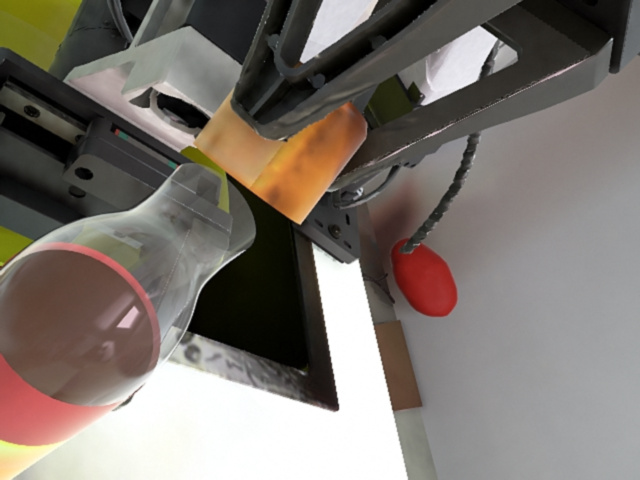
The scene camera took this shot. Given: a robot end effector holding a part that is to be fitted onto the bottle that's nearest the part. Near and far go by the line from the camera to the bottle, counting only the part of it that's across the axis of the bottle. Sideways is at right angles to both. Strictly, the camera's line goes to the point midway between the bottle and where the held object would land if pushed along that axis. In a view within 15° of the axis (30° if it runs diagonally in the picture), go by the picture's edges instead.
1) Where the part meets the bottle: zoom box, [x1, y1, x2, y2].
[110, 60, 360, 310]
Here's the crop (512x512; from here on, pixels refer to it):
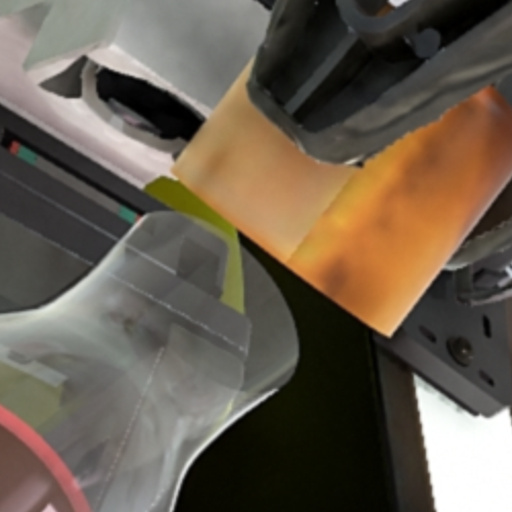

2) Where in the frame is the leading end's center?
(281, 254)

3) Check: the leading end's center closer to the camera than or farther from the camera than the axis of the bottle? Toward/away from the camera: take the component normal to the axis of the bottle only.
Farther

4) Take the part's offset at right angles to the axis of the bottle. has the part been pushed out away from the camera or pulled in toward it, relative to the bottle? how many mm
pushed out away from the camera, 2 mm

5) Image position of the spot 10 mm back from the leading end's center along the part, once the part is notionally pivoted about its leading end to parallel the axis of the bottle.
(339, 204)

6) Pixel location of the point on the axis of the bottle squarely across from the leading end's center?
(269, 253)

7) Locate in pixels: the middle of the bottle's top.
(216, 299)

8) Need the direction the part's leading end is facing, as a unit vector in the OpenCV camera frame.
[-0.61, 0.79, 0.05]

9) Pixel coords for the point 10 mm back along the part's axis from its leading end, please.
(333, 186)

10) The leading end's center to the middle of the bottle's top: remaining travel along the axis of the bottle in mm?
10 mm

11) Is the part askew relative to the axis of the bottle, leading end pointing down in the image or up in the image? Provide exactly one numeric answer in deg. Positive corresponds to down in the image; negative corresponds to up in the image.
11.8

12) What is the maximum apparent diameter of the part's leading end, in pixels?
275 px

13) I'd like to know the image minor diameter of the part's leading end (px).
12 px

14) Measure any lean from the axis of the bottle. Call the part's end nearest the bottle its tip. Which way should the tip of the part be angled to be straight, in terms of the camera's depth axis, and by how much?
Away from the camera, 27.9°

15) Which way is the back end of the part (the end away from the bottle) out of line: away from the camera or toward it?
Away from the camera

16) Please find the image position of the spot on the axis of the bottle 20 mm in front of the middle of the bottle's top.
(328, 202)

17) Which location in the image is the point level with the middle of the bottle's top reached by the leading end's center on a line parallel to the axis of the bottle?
(228, 300)

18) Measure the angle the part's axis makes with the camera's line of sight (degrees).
87.4°
